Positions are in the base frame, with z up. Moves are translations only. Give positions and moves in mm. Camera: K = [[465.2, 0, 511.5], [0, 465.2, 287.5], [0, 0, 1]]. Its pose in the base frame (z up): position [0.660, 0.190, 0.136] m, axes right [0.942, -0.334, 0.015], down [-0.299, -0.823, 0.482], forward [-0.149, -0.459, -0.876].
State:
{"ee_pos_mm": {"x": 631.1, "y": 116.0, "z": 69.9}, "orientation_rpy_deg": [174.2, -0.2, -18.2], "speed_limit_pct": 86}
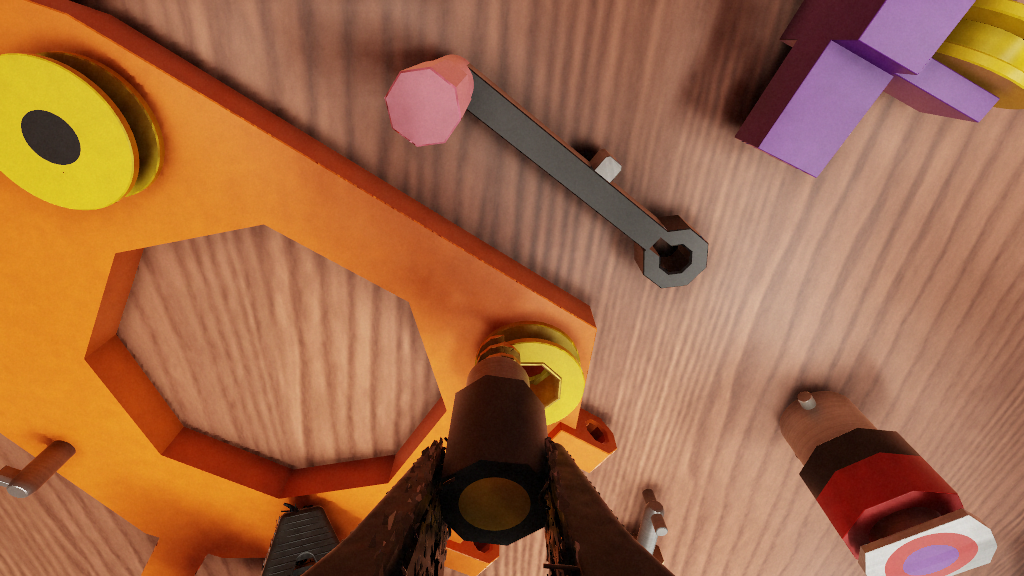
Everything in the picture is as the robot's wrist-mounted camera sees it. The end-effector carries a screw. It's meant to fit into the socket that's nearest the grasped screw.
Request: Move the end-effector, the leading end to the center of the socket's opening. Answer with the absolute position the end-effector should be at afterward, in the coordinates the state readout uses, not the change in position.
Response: {"x": 634.6, "y": 99.4, "z": 69.2}
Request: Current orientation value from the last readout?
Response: [174.2, -0.2, -18.2]
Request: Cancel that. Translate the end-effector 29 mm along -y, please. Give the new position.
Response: {"x": 631.1, "y": 87.0, "z": 69.9}
